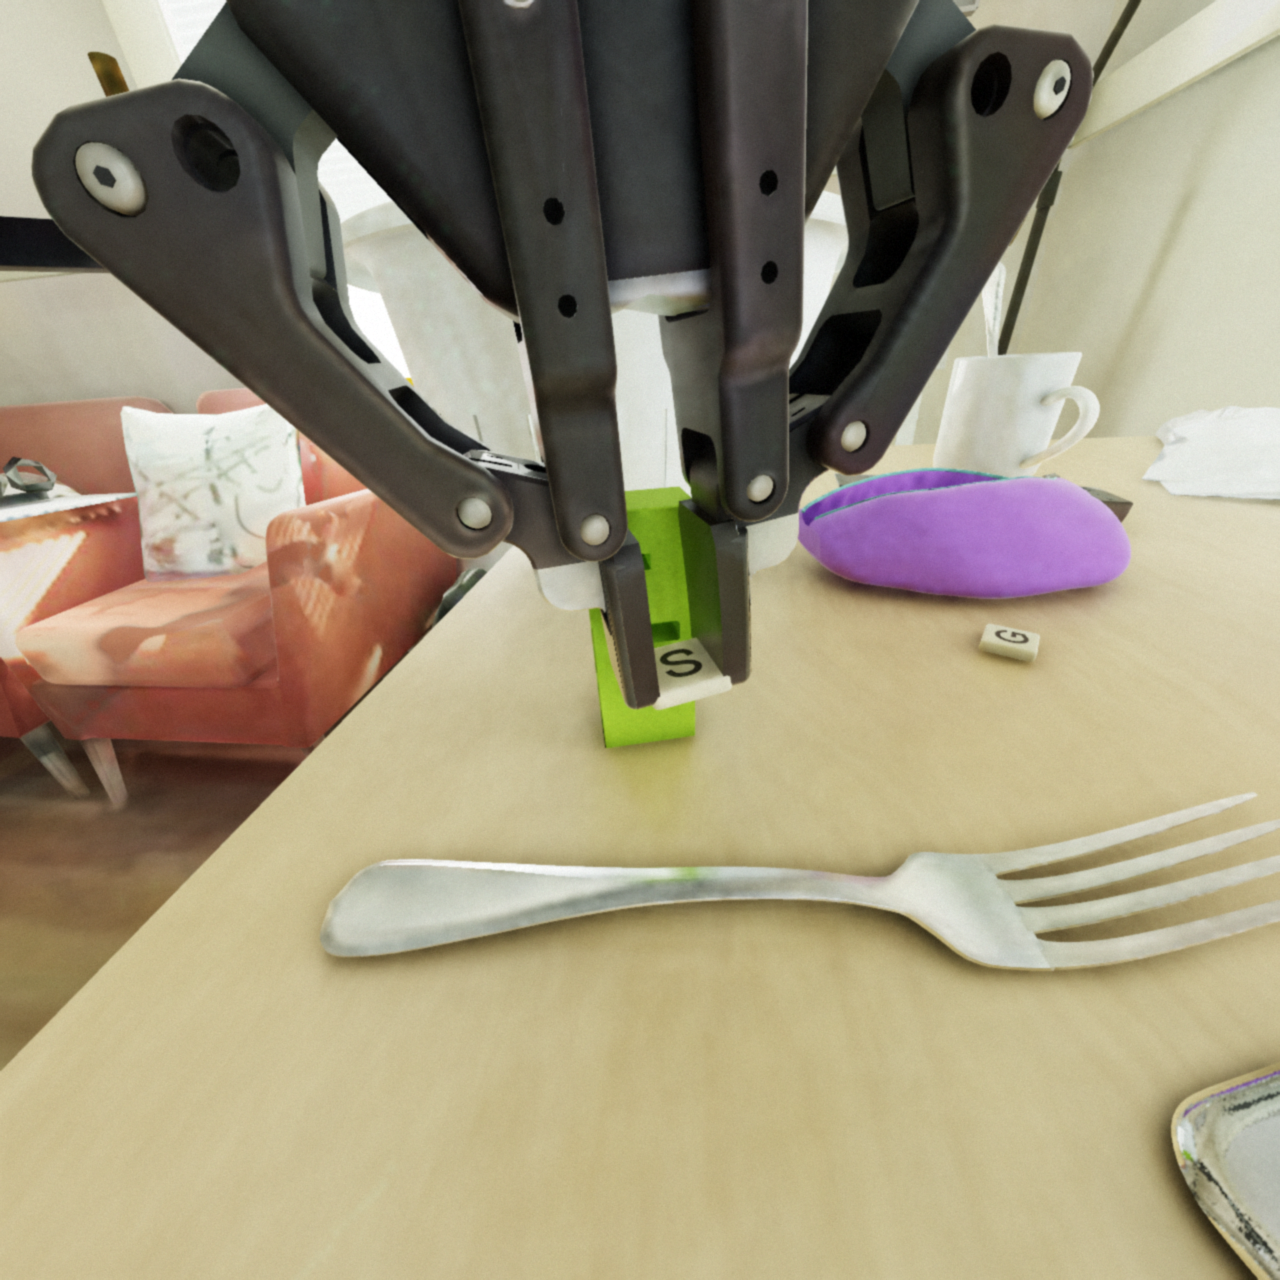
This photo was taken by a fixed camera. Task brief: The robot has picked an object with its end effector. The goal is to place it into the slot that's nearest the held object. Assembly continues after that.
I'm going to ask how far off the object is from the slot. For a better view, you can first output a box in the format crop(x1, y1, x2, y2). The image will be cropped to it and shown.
crop(570, 540, 730, 700)
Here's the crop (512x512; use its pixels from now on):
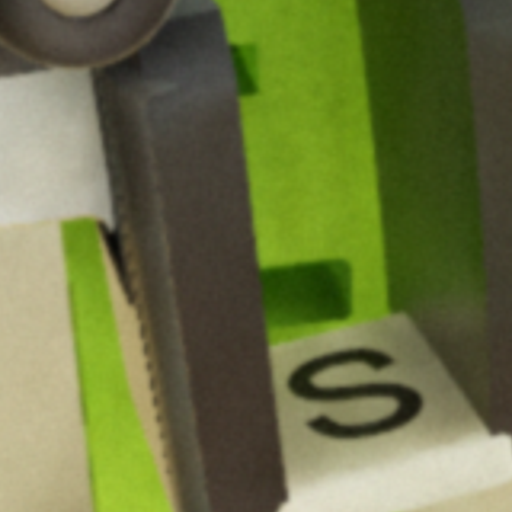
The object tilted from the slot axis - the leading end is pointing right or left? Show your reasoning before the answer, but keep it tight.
Leading end at (319, 354)
10 mm back along its center line: (357, 422)
If it were straight, that would be at (347, 423)
The difference has a component of 10.3 px right
At about 13.53 px/mm, that's 10.3 / 13.53 = 0.8 mm
Its rear end leans asin(0.8 / 10) = 5° that way, so its leading end points left
Answer: Left
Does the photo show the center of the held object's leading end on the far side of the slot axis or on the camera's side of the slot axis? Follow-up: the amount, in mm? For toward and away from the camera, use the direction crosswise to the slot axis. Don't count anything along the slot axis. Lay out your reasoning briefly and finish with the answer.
Leading end at (319, 354), slot at (243, 301)
Gap along the axis ≈ 20.3 mm
Pushed straight in, it lands at (273, 240)
Its miss has a component of 46.1 px towards the camera
Scale that way ≈ 9.48 px/mm
Offset = 46.1 / 9.48 = 4.9 mm
Answer: 4.9 mm to the camera's side
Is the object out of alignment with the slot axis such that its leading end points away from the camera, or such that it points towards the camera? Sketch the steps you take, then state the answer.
If it were straight, the object would be seen about 33° from end-on
It's seen about 35° from end-on
Its rear end leans 35 - 33 = 2° away from the camera, so its leading end points towards the camera
Answer: Towards
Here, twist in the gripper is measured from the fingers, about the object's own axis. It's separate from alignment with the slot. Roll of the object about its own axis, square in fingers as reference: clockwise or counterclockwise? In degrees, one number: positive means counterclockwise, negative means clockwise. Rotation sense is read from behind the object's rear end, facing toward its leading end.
1
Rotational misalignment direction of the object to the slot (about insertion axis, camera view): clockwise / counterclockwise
counterclockwise
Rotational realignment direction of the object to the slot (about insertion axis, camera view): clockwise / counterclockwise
clockwise
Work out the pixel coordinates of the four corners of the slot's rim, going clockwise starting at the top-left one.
(129, 283), (351, 257), (352, 318), (135, 345)
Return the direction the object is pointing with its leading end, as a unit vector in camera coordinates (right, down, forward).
[-0.23, -0.48, 0.84]
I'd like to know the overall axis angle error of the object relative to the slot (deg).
5
